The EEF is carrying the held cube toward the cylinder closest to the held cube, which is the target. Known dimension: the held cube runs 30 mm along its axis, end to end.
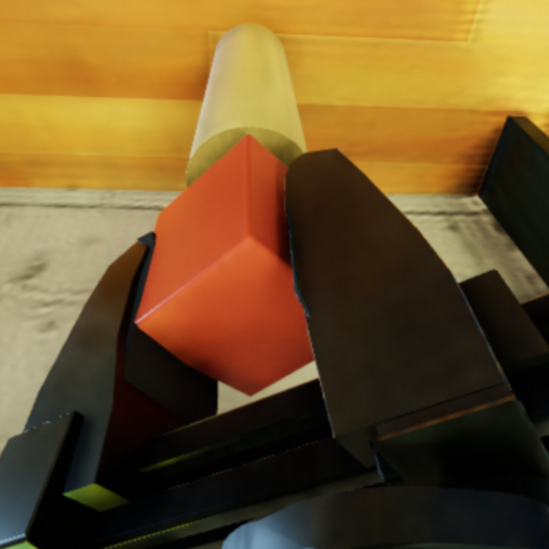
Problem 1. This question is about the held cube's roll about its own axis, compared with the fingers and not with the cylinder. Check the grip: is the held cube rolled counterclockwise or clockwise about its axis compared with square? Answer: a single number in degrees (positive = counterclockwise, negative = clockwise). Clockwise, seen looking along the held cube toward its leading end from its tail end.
12
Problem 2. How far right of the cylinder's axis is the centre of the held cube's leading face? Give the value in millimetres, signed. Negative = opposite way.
0
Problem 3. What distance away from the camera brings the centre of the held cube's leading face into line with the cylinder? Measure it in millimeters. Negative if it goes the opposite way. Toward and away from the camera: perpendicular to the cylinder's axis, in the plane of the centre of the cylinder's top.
-5
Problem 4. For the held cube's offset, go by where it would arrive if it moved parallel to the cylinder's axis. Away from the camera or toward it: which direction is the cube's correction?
Toward the camera.
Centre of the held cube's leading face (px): x=250, y=212
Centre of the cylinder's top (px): x=249, y=182
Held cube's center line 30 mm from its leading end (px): x=249, y=328
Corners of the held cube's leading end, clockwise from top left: x=157, y=212, x=248, y=131, x=340, y=212, x=251, y=276
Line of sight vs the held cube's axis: 39°
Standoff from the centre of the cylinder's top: 5 mm
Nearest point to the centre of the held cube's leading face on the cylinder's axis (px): x=249, y=194
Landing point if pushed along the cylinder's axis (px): x=250, y=199
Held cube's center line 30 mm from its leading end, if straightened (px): x=249, y=329
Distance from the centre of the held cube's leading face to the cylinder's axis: 5 mm
